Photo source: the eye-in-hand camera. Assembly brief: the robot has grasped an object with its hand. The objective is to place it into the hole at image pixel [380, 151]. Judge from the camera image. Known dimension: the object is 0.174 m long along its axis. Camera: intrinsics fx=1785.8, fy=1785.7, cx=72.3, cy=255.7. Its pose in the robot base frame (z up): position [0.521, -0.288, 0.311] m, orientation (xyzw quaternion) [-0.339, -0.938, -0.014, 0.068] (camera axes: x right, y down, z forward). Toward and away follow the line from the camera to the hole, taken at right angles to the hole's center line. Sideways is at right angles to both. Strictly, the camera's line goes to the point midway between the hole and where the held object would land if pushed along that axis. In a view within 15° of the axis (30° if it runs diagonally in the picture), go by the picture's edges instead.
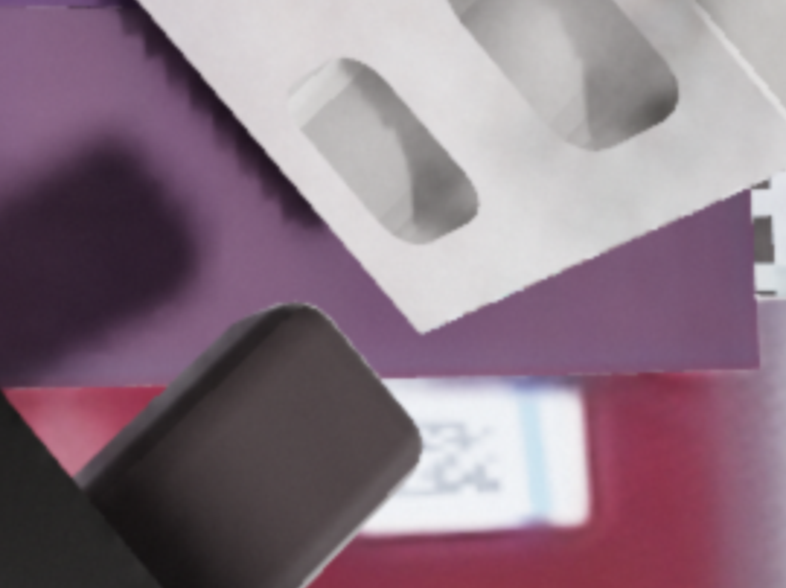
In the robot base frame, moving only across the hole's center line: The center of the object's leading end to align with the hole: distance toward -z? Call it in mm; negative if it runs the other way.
0
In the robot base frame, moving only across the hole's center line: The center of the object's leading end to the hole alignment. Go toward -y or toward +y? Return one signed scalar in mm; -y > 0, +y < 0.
15
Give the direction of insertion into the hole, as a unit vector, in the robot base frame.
[-0.92, 0.00, -0.38]
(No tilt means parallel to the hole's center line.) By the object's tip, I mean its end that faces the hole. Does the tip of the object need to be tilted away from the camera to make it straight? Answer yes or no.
yes
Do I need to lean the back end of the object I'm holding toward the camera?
Yes.
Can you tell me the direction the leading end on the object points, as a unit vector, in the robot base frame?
[-0.94, 0.02, -0.35]
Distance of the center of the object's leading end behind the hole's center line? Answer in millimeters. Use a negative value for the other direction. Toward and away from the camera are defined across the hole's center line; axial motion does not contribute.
3
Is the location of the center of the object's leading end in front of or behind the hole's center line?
Behind
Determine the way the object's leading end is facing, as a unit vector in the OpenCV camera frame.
[0.68, -0.57, 0.46]
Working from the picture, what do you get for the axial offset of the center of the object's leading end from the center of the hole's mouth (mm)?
23 mm
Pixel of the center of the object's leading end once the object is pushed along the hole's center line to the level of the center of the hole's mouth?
(461, 251)
